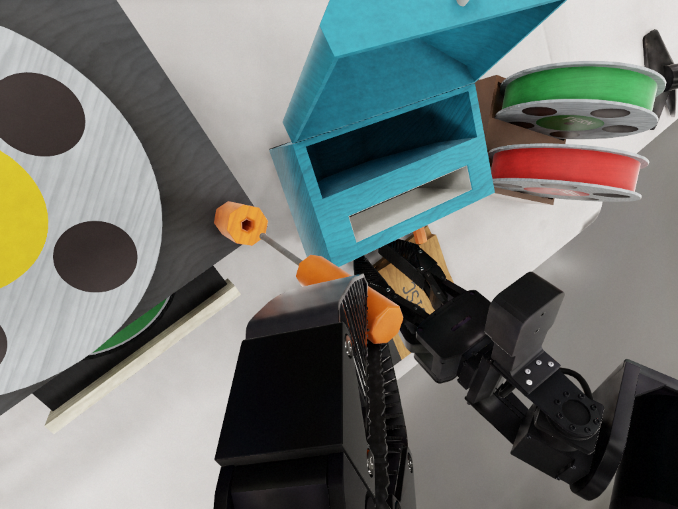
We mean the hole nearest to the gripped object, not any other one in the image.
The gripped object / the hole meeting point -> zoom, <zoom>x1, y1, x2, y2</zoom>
<zoom>200, 170, 300, 270</zoom>
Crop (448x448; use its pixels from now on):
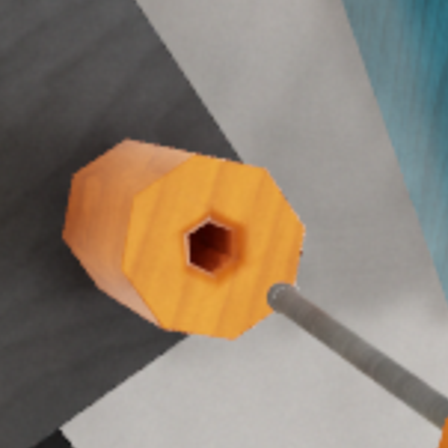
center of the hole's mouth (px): (215, 248)
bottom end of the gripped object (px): (275, 292)
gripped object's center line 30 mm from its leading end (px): (401, 383)
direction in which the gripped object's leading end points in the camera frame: [-0.57, -0.34, 0.74]
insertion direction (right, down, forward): [-0.44, -0.16, 0.88]

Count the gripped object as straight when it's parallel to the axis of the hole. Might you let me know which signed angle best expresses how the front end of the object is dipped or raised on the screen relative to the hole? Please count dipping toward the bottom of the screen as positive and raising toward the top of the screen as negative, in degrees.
-12°

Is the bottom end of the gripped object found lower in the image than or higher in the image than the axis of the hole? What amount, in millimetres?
lower, 2.9 mm

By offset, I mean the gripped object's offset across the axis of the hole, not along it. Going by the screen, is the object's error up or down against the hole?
The error is down on the screen.

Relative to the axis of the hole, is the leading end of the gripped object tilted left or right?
left

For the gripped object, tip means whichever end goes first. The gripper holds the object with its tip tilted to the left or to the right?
The tip is tilted to the left.
